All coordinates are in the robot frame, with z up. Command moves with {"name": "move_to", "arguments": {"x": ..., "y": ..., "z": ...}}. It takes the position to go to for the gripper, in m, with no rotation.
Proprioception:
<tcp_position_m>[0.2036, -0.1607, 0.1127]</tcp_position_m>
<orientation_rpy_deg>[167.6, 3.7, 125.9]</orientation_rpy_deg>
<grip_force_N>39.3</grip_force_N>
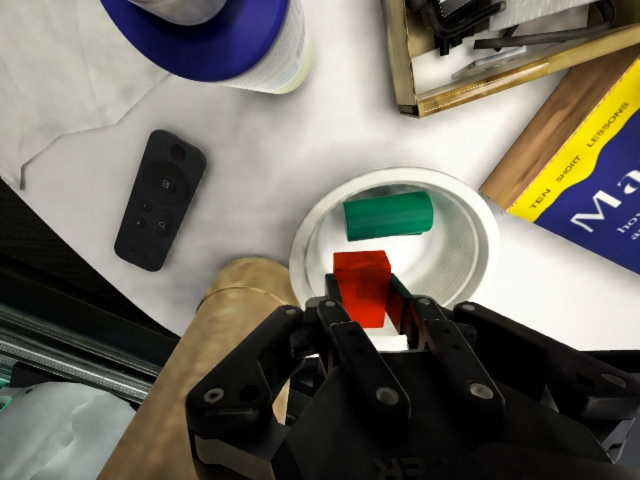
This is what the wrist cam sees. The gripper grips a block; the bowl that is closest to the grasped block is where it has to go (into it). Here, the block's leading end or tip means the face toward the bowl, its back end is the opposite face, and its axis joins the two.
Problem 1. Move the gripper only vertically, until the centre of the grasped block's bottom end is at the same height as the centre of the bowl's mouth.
{"name": "move_to", "arguments": {"x": 0.2036, "y": -0.1607, "z": 0.0941}}
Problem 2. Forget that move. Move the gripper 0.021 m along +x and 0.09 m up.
{"name": "move_to", "arguments": {"x": 0.2246, "y": -0.1607, "z": 0.2027}}
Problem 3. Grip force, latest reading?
39.3 N
